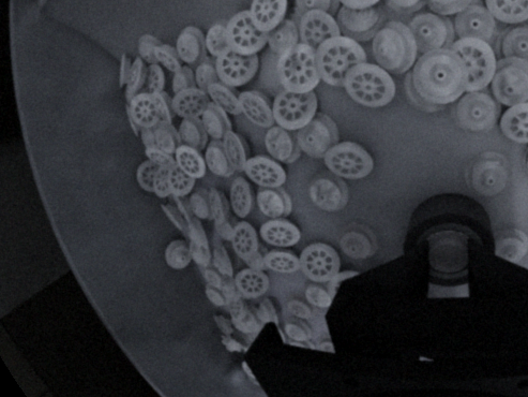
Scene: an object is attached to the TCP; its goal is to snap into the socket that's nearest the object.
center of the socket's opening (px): (449, 252)
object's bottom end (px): (448, 249)
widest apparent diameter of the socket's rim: 56 px
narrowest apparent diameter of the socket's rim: 44 px
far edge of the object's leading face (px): (448, 268)
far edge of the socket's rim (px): (448, 274)
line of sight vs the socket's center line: 34.9°
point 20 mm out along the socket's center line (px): (448, 274)
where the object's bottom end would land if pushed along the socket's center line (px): (448, 242)
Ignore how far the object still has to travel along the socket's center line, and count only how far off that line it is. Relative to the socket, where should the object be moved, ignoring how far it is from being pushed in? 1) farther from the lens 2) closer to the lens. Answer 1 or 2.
1
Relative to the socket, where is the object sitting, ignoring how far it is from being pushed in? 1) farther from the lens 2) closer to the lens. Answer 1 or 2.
2
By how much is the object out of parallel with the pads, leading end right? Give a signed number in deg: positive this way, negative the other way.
+0.3
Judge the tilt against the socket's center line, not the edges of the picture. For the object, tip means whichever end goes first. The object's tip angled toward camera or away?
toward
